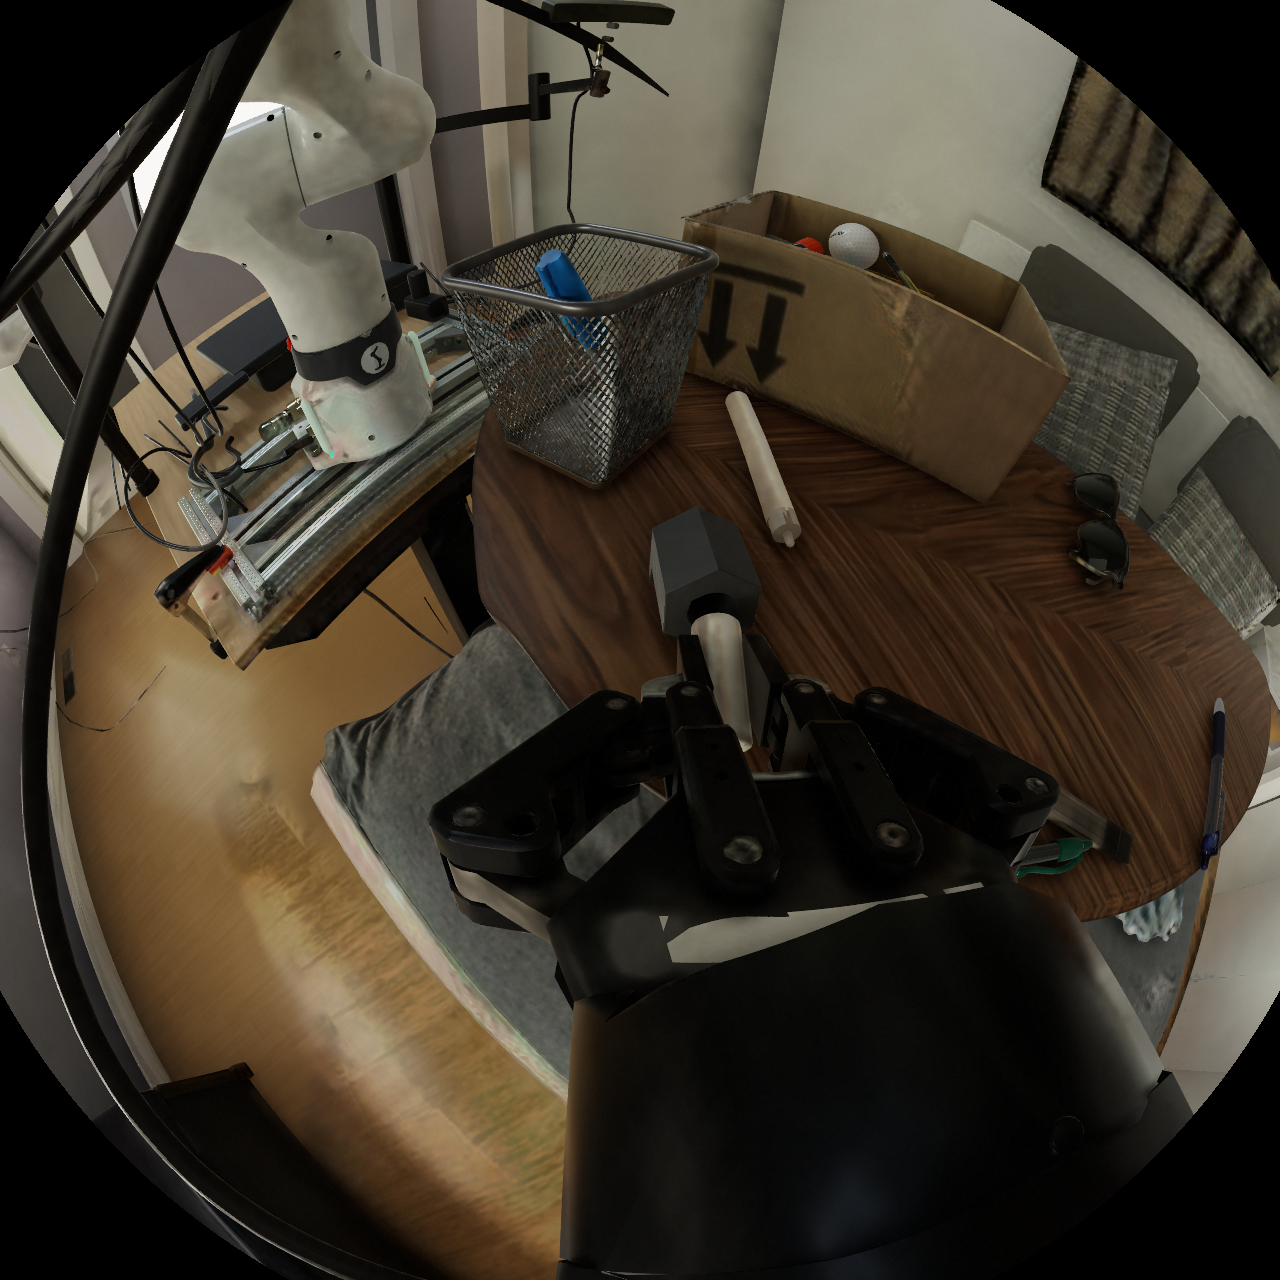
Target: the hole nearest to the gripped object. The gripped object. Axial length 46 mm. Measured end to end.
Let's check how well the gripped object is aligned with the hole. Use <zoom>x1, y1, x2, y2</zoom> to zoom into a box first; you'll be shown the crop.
<zoom>620, 560, 810, 750</zoom>
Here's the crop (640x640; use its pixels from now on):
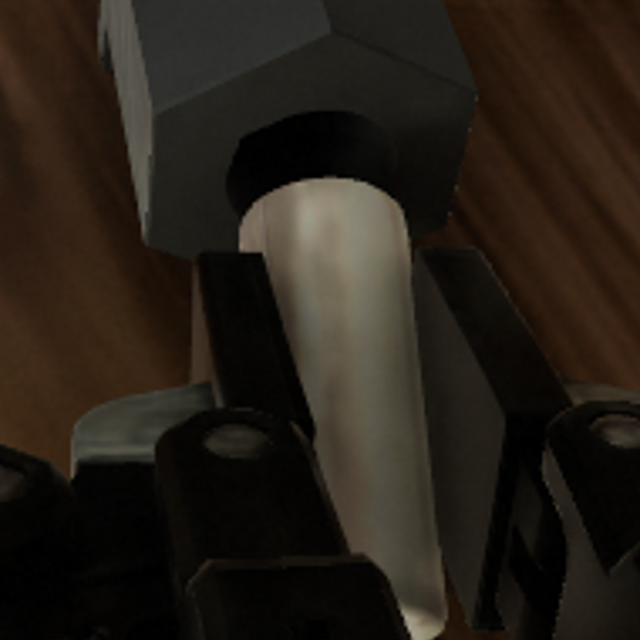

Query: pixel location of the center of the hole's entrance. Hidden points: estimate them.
[309, 173]

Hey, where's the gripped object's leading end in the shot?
[318, 217]

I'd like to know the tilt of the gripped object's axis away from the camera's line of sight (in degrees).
59°

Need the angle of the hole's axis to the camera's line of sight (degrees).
47°

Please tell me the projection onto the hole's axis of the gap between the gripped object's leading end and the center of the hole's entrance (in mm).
6.3 mm

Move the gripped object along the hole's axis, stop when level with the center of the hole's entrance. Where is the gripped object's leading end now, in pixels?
[307, 175]

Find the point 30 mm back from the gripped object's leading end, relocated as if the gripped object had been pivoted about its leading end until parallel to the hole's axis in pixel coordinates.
[379, 447]

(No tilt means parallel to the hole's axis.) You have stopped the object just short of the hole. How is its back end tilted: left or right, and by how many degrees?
Left, 8°

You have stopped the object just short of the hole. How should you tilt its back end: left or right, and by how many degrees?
Right, 8°

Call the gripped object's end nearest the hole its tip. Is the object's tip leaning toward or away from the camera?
It's leaning toward the camera.

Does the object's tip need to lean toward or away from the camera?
It needs to lean away from the camera.

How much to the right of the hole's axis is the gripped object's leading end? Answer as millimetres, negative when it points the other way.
-0.3

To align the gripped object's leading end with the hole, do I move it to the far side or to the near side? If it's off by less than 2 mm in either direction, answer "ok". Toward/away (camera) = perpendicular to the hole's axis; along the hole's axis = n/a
ok
